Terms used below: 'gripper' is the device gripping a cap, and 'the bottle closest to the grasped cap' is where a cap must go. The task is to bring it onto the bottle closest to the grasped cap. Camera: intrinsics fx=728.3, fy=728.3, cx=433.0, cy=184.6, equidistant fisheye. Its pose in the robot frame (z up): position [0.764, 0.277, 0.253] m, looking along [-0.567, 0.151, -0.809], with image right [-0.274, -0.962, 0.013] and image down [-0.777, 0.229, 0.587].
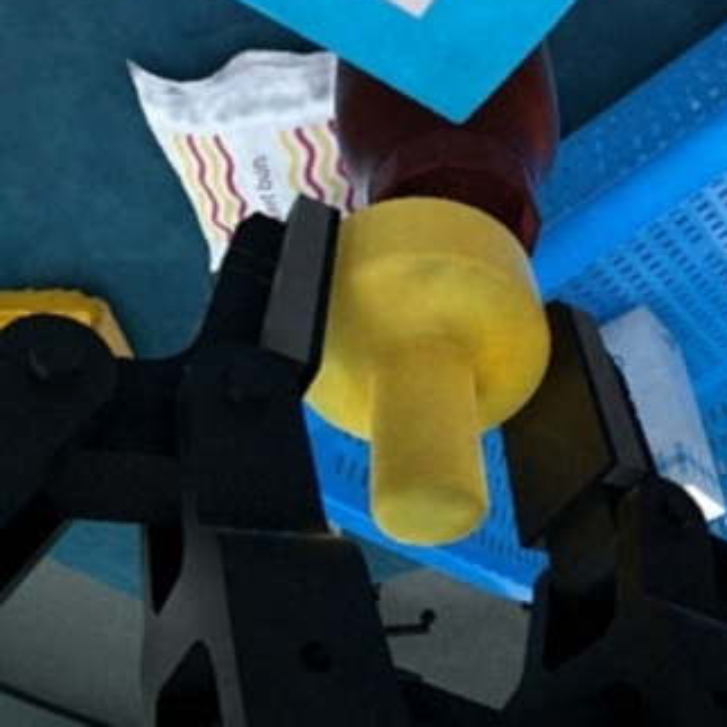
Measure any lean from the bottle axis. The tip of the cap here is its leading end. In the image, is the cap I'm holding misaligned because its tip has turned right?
No

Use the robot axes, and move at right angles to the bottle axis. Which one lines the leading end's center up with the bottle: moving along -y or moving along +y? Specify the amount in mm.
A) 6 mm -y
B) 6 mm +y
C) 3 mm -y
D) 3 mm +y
A

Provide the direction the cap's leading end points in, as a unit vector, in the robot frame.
[-0.09, 0.08, -0.99]

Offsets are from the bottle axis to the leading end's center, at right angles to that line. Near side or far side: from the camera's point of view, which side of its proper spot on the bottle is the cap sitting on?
Near side

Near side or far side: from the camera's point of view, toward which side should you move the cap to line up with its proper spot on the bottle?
Far side

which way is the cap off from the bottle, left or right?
left

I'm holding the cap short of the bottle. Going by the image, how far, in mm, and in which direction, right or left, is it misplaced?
7 mm, left

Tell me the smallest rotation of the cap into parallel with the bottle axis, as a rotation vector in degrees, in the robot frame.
[-4, -5, 0]

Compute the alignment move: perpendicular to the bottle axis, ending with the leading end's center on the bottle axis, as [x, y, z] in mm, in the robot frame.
[-5.3, -6.0, 0.0]

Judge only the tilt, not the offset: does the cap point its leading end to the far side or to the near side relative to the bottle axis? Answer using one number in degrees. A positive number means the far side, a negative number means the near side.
6.4

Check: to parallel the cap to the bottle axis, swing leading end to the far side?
No
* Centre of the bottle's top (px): (453, 232)
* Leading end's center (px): (416, 299)
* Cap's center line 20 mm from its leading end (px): (421, 382)
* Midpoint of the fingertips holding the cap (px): (425, 318)
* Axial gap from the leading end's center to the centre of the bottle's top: 22 mm
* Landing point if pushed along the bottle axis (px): (416, 218)
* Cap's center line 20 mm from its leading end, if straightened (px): (415, 392)
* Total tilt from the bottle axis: 6.9°
